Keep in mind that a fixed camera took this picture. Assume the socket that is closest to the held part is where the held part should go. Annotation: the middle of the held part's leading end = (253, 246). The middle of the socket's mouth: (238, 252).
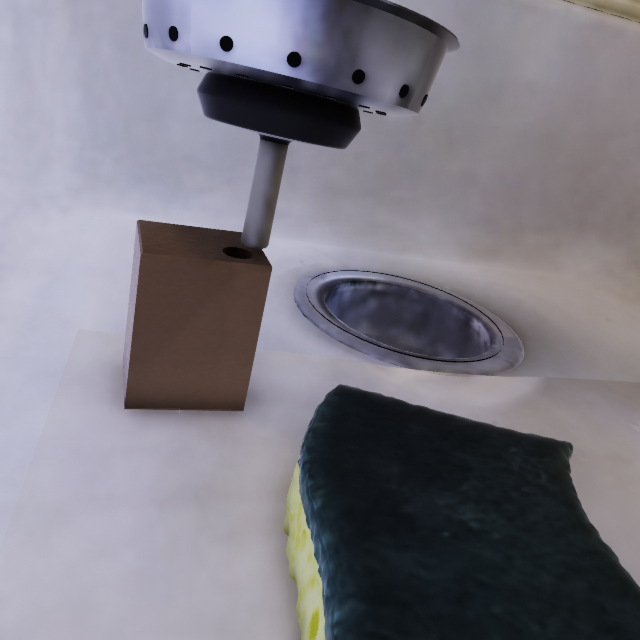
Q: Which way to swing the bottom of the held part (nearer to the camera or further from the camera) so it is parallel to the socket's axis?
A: further
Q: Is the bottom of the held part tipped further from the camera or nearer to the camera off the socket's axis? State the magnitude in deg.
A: nearer, 6 degrees
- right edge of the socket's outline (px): (254, 255)
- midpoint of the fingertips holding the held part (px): (286, 82)
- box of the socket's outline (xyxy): [222, 247, 253, 258]
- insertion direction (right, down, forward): [-0.22, 0.89, 0.40]
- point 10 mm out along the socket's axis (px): (244, 218)
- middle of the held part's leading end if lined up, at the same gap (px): (239, 245)
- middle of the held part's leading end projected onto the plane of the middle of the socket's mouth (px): (252, 253)
